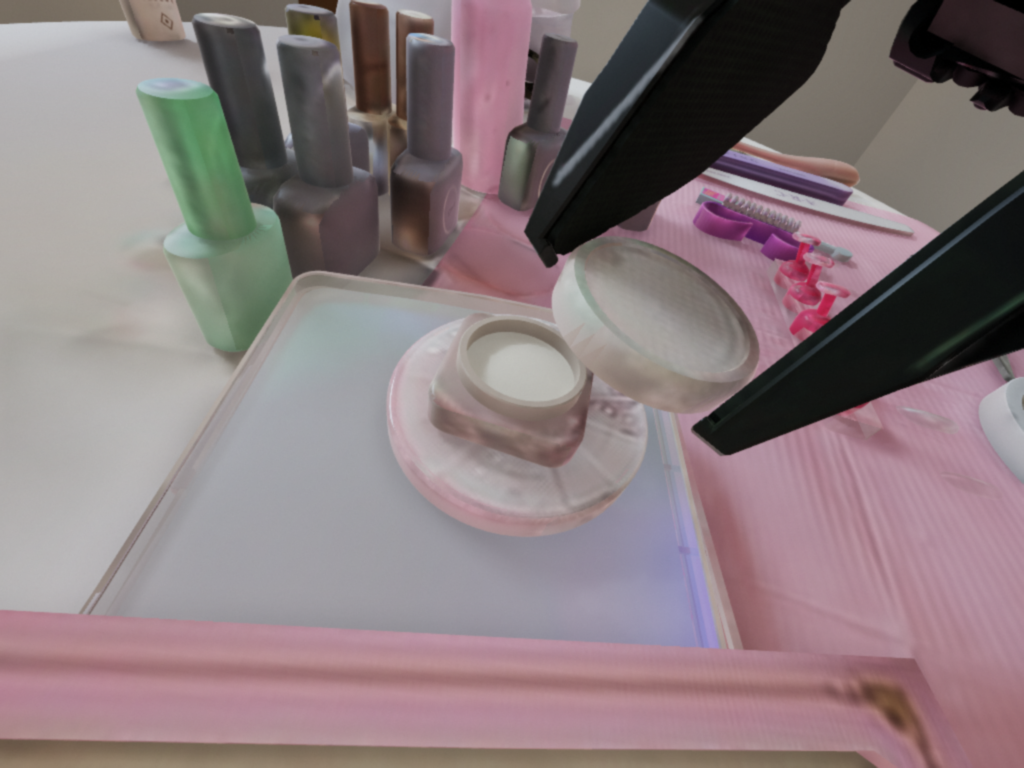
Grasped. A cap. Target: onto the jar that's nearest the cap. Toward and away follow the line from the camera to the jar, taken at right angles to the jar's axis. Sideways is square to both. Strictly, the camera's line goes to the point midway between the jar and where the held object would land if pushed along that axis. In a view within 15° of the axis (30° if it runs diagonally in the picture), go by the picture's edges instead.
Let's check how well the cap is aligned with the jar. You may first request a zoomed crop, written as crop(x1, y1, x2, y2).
crop(290, 110, 830, 650)
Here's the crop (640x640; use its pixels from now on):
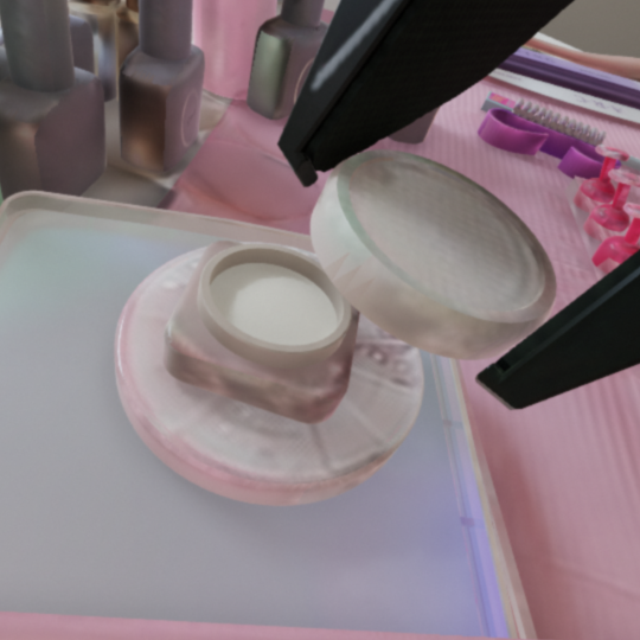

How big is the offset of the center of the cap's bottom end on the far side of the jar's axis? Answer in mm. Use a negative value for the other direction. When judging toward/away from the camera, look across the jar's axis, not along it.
-3

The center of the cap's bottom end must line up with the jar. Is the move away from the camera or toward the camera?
Away

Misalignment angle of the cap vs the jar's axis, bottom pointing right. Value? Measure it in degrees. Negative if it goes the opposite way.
-8

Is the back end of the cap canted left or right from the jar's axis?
Right
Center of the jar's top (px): (276, 292)
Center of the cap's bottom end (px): (418, 262)
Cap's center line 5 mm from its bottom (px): (440, 235)
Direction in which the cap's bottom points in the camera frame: [-0.30, 0.59, 0.75]
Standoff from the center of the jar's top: 18 mm
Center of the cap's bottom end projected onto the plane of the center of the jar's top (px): (373, 346)
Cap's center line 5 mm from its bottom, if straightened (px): (435, 232)
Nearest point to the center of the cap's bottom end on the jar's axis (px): (301, 203)
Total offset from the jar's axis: 18 mm
